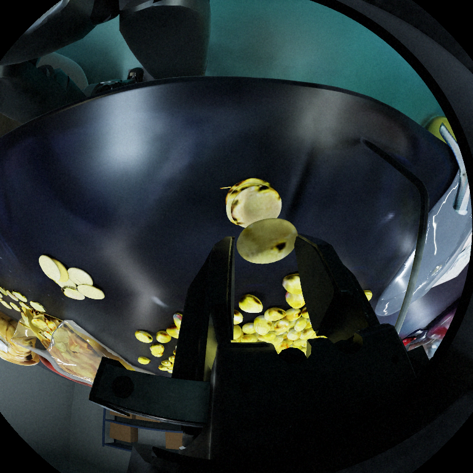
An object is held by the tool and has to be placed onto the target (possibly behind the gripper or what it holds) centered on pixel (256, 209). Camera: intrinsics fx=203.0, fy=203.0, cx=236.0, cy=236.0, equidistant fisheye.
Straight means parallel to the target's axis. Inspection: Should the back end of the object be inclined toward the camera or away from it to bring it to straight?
The back end should be inclined 4° toward the camera.

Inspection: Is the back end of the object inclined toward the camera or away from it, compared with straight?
The back end is inclined 4° away from the camera.
